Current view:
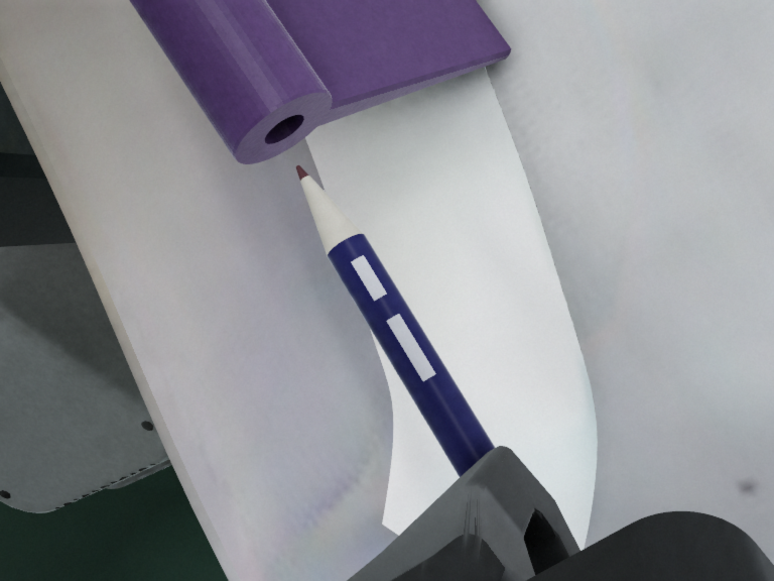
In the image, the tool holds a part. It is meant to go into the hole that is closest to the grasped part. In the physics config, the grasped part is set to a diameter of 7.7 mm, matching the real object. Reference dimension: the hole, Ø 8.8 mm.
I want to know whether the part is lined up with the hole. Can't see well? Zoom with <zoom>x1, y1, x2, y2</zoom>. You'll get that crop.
<zoom>180, 80, 430, 330</zoom>
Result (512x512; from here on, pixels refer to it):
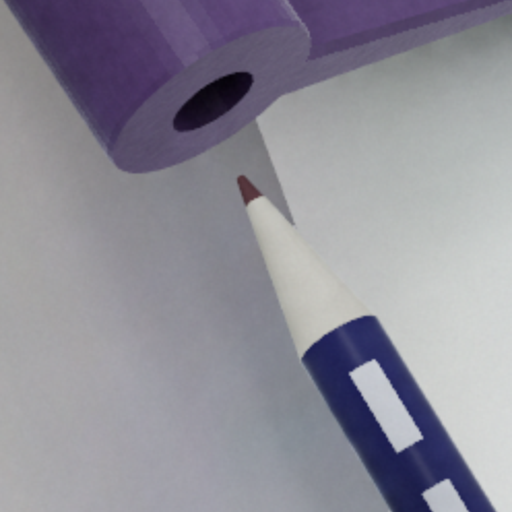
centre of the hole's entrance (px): (213, 101)
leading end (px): (239, 175)
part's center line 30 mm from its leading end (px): (411, 459)
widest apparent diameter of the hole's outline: 94 px
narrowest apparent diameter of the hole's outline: 34 px
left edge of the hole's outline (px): (173, 128)
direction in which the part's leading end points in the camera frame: [-0.51, -0.83, 0.22]
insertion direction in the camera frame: [-0.55, -0.82, 0.14]
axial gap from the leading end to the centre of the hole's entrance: 8.9 mm
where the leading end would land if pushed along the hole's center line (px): (185, 96)
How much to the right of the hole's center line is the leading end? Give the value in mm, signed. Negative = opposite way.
-1.8
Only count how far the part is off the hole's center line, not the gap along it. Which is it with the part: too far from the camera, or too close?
Too close to the camera, 5.1 mm.
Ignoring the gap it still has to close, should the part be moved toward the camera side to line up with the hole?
No
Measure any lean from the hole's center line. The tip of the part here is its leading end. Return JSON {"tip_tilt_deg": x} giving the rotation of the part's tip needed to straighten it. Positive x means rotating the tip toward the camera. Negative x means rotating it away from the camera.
{"tip_tilt_deg": 4.5}
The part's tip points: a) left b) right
b
